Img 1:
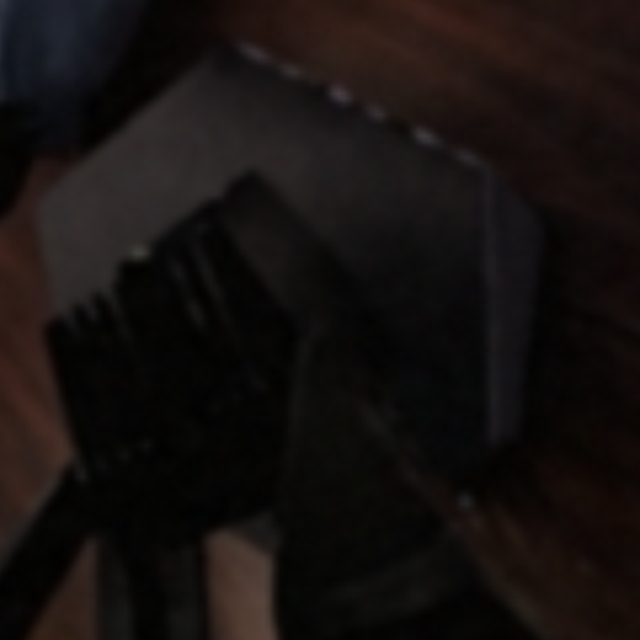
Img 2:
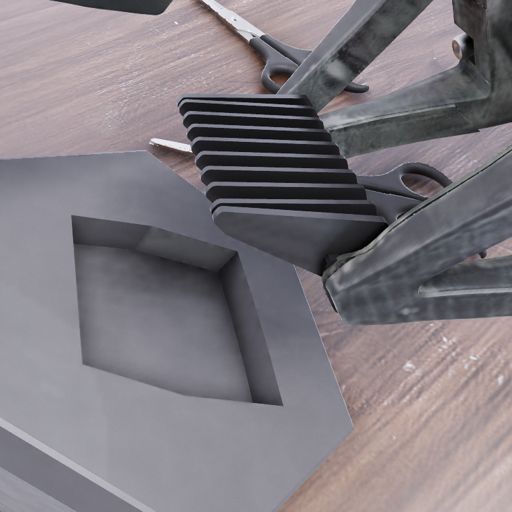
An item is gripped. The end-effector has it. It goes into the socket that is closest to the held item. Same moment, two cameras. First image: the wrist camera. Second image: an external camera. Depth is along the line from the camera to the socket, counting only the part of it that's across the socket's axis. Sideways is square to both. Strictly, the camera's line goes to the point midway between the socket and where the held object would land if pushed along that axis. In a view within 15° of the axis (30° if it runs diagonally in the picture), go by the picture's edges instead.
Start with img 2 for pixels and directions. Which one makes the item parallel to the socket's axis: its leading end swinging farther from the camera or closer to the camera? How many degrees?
Farther, 7.3 degrees
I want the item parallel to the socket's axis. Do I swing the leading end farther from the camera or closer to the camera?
Farther
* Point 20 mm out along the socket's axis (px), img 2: (220, 258)
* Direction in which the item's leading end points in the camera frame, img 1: [0.21, -0.31, 0.93]
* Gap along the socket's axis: 37.4 mm
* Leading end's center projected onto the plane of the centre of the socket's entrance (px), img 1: (264, 334)
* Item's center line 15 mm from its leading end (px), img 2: (326, 162)
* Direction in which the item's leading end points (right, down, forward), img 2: [-0.60, 0.60, 0.53]
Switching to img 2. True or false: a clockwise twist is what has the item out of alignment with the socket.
True
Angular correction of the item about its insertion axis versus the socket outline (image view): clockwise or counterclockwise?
counterclockwise
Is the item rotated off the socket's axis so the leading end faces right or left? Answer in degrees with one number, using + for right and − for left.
-1.0
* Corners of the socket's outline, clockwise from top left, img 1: (102, 278), (271, 154), (410, 370), (228, 468)
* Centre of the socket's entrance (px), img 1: (248, 322)
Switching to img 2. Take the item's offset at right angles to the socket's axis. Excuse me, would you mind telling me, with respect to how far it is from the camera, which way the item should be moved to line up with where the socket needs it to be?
Nearer the camera
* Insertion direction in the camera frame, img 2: [-0.54, 0.56, 0.63]
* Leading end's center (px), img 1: (205, 387)
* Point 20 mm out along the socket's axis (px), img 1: (218, 346)
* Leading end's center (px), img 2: (278, 210)
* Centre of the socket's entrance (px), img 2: (177, 304)
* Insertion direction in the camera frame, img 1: [0.33, -0.27, 0.90]
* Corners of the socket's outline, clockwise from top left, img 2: (70, 201), (238, 251), (285, 406), (83, 384)
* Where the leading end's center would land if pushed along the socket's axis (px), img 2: (190, 301)
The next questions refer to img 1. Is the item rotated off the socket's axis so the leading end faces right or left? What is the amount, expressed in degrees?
Left, 7.1 degrees
